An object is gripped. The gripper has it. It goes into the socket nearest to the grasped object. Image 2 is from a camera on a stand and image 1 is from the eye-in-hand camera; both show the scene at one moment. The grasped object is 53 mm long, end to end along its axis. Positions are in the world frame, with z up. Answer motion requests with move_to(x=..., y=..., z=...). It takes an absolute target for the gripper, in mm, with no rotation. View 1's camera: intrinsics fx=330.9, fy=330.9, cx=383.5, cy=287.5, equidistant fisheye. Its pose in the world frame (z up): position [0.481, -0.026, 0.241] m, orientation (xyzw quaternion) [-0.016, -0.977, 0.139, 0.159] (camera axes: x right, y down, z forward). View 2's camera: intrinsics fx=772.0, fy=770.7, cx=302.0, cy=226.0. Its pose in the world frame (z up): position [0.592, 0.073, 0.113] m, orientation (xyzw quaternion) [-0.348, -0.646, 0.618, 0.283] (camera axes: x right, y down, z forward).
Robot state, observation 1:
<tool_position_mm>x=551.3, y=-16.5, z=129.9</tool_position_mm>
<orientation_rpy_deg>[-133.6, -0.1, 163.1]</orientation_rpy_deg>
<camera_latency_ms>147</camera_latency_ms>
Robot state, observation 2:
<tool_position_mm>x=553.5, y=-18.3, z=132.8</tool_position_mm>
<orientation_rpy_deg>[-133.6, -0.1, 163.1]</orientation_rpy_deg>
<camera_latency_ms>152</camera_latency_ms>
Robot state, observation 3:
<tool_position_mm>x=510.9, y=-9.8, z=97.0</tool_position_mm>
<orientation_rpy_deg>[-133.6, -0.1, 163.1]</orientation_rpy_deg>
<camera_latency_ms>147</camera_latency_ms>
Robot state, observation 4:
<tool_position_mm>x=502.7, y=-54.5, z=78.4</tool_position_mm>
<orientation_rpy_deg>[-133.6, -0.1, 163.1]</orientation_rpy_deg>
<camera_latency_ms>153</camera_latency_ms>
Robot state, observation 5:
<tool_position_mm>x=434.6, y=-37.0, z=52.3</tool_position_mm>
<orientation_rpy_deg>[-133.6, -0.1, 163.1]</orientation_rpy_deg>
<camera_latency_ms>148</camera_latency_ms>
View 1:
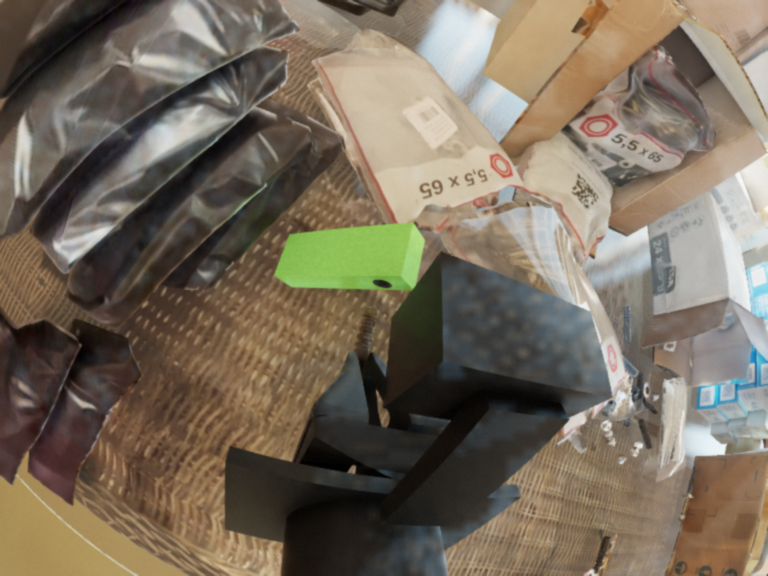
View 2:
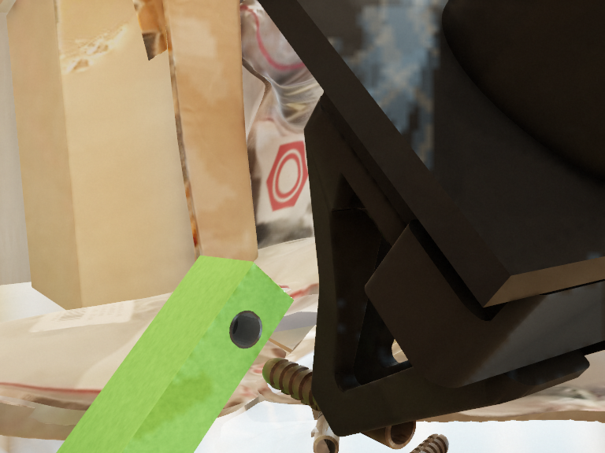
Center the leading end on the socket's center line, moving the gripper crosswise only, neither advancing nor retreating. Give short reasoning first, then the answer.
Now at x=434.6, y=-37.0, z=52.3
Move by x=-0.3, y=0.1, z=9.8
x: 434.6 - 0.3 = 434.3
y: -37.0 + 0.1 = -36.9
z: 52.3 + 9.8 = 62.1
Final answer: move_to(x=434.3, y=-36.9, z=62.1)
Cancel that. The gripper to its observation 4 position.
move_to(x=502.7, y=-54.5, z=78.4)
